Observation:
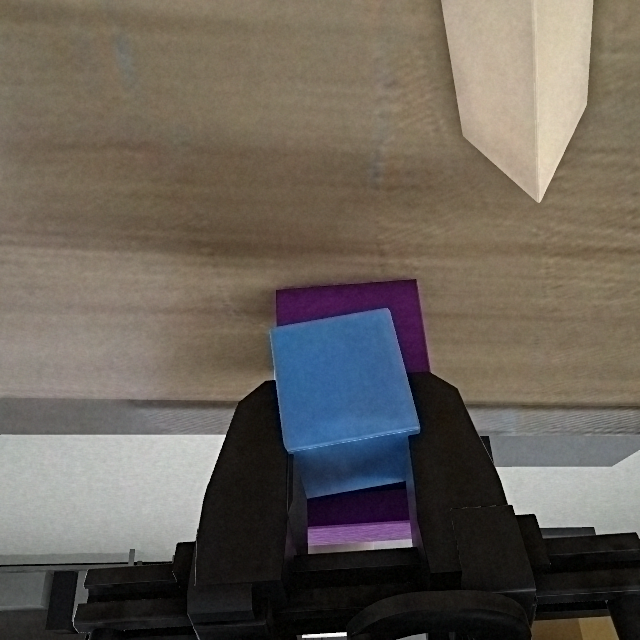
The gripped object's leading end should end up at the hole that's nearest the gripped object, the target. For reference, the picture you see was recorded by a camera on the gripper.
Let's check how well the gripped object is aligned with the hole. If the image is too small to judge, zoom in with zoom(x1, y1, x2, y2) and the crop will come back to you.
zoom(210, 340, 450, 580)
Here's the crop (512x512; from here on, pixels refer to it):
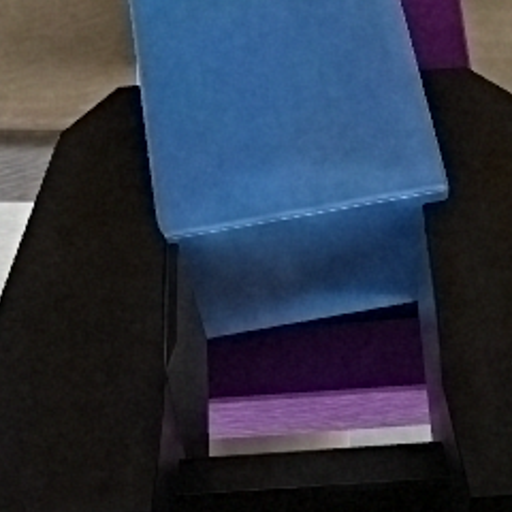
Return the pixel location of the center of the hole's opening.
[316, 199]
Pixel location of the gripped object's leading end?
[293, 195]
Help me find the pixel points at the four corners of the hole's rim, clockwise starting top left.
[198, 93], [415, 77], [446, 315], [208, 332]
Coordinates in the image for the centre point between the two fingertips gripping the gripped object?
[295, 153]
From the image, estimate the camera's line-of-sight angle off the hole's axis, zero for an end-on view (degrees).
20
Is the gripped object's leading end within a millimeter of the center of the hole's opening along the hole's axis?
No
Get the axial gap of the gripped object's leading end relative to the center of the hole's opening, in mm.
11.6
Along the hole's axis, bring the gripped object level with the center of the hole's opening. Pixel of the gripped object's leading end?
[295, 228]
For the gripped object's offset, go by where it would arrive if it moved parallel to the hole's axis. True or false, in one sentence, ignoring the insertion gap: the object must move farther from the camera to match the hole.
True, it must move farther from the camera.
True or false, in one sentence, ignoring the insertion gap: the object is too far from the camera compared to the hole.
False, it is not too far from the camera.
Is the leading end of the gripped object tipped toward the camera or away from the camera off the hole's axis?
Toward
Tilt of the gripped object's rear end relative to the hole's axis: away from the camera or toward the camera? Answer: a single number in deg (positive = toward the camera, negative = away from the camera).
-4
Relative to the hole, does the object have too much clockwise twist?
No.
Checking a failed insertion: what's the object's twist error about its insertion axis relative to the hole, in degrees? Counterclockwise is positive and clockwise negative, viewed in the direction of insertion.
6°
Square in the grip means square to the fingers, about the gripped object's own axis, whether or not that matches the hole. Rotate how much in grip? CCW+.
-6°
